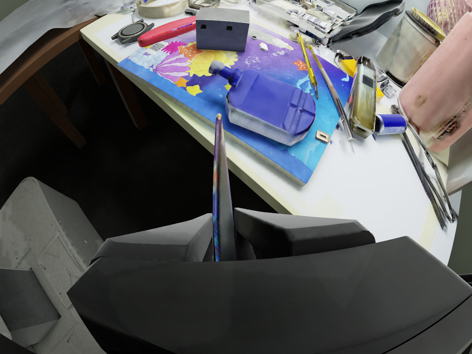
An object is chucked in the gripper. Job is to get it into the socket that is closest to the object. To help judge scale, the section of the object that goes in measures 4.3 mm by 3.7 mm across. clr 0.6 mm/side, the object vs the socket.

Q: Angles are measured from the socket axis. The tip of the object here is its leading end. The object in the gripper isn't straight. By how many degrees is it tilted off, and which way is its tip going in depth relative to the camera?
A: 13°, tip toward the camera

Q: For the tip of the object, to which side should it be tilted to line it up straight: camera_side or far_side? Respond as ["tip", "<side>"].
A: ["tip", "far_side"]

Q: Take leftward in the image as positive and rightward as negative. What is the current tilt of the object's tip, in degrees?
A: 7°

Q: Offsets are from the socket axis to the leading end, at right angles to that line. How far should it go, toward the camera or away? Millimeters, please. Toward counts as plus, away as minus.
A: -6.8 mm

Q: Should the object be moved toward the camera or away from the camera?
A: away from the camera

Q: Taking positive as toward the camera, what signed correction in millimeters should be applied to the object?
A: -6.8 mm
